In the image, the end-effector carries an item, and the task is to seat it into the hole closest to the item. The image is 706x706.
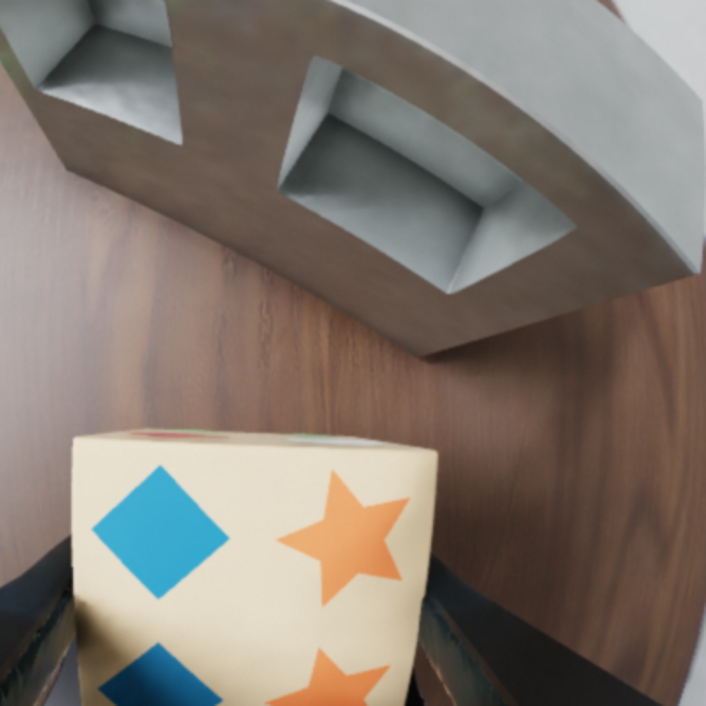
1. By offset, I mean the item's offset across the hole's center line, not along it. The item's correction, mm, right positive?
3.5 mm

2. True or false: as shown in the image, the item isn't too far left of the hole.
False

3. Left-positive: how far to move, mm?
-3.5 mm

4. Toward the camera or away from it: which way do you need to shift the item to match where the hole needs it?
Toward

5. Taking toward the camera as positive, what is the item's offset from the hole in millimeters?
-2.1 mm

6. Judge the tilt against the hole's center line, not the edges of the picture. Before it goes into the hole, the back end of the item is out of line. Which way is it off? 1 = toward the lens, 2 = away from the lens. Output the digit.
2

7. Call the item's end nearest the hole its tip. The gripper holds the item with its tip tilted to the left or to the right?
The tip is tilted to the left.
